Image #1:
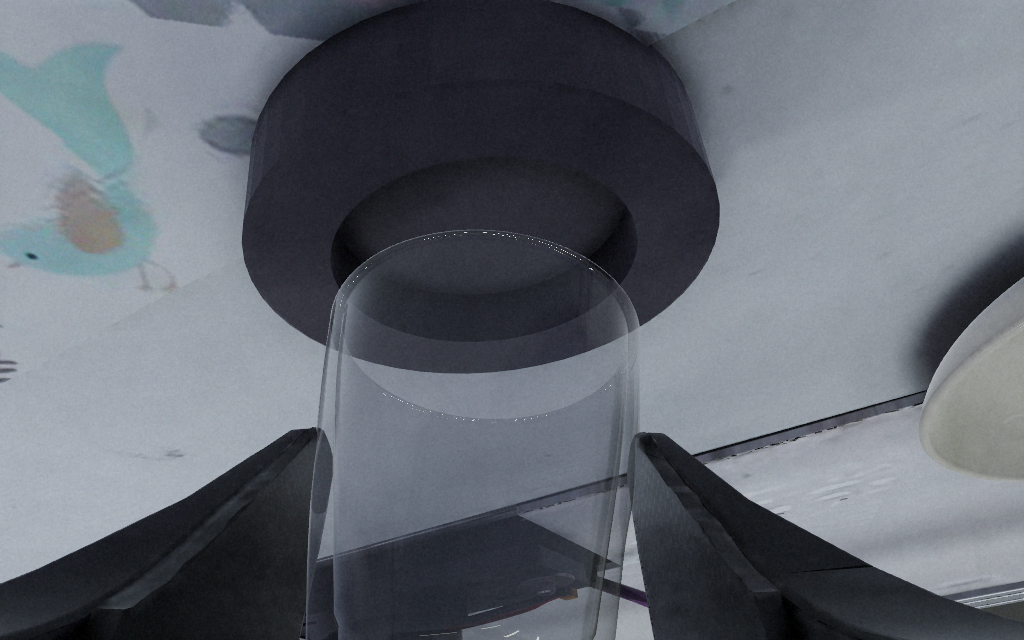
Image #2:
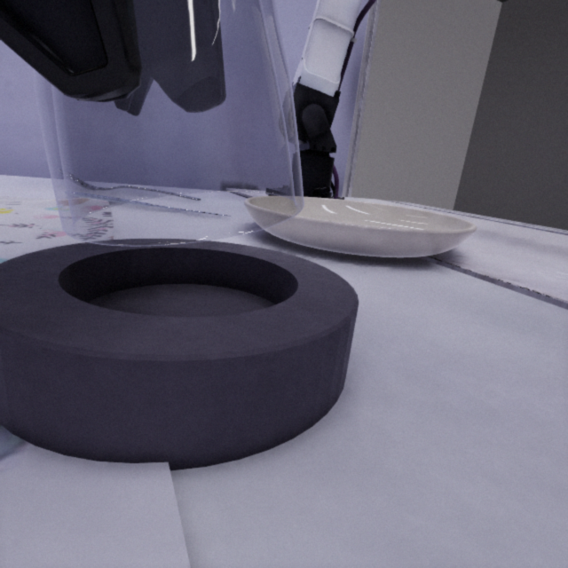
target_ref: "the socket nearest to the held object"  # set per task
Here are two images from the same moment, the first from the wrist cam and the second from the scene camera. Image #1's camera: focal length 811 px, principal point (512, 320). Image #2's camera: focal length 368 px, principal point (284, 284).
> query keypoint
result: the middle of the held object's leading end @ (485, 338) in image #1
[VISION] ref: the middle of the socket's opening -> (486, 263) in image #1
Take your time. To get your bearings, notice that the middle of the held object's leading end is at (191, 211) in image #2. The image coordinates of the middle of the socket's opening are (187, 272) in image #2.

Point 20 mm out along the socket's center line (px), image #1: (493, 343)
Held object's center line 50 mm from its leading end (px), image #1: (469, 573)
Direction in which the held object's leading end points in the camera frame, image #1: [0.03, -0.76, 0.64]
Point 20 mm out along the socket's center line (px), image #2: (189, 204)
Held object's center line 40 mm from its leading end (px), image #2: (165, 41)
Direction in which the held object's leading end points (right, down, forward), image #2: [0.05, 0.91, 0.40]
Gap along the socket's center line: 18.2 mm
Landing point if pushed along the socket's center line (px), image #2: (189, 274)
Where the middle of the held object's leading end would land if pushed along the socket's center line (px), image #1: (479, 266)
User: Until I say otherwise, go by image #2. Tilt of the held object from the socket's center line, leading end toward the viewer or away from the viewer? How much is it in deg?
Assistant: Away, 4.3°
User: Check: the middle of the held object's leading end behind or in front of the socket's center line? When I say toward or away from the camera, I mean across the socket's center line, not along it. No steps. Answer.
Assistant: In front
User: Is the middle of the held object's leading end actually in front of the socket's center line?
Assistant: Yes
